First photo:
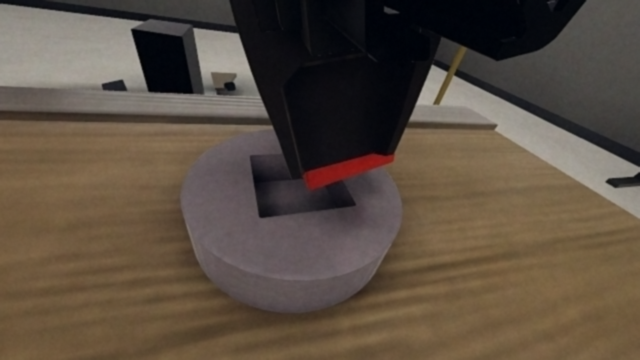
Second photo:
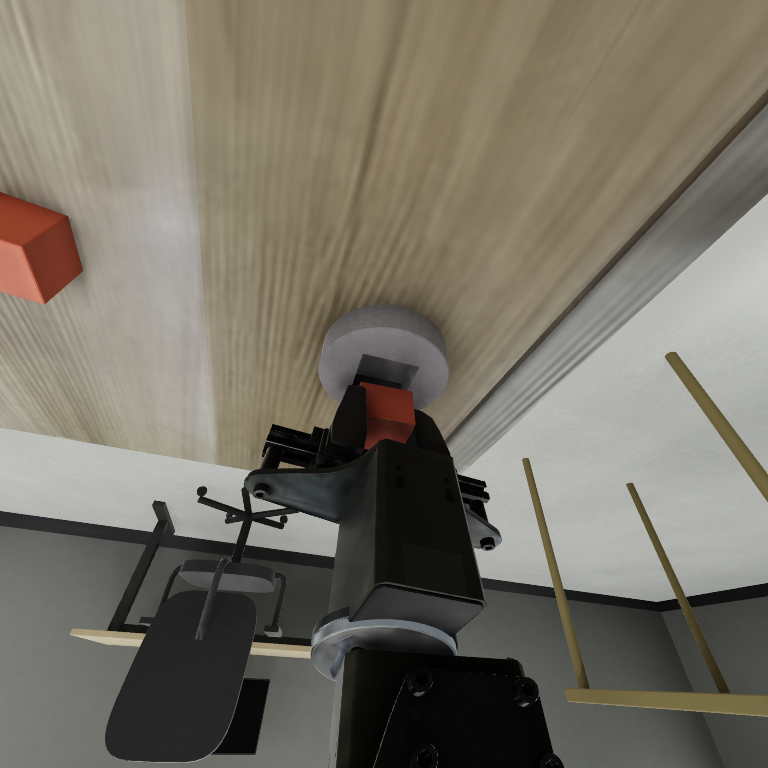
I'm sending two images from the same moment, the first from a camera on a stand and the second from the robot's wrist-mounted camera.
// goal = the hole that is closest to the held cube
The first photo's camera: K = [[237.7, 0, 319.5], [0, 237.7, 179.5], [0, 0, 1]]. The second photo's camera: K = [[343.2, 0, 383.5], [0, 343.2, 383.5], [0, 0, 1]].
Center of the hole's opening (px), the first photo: (299, 178)
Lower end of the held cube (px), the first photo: (334, 149)
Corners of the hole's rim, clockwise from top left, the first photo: (249, 155), (326, 151), (357, 205), (259, 218)
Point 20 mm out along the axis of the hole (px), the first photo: (305, 126)
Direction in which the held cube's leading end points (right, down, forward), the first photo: [0.08, 0.69, 0.72]
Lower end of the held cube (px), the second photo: (381, 406)
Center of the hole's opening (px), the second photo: (383, 378)
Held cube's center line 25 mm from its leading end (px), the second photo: (380, 436)
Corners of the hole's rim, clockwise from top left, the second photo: (362, 353), (419, 367), (401, 400), (350, 389)
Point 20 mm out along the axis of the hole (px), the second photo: (381, 407)
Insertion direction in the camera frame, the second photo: [0.04, -0.75, 0.66]
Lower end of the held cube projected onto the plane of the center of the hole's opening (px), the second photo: (382, 393)
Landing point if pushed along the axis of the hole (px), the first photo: (329, 171)

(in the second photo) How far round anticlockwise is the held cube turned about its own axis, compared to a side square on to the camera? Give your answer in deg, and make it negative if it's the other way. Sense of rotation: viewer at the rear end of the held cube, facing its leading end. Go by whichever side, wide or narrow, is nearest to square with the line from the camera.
-11

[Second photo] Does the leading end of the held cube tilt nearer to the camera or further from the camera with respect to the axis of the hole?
Further

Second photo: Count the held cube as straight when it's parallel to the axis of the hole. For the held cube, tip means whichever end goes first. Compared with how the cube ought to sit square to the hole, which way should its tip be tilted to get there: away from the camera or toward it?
Toward it

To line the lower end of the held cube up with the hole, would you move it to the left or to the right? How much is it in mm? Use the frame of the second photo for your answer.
Right, 0.4 mm

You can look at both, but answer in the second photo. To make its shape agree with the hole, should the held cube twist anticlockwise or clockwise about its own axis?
Clockwise

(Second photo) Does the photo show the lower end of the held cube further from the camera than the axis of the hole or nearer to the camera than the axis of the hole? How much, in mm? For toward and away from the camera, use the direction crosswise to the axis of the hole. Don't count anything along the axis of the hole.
Further, 12.4 mm

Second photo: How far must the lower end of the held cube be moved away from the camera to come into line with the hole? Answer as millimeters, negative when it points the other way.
-12.4

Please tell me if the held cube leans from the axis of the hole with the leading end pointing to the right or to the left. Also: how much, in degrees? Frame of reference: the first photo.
Right, 12°

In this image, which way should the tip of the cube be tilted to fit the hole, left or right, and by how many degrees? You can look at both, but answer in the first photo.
Left, 12 degrees
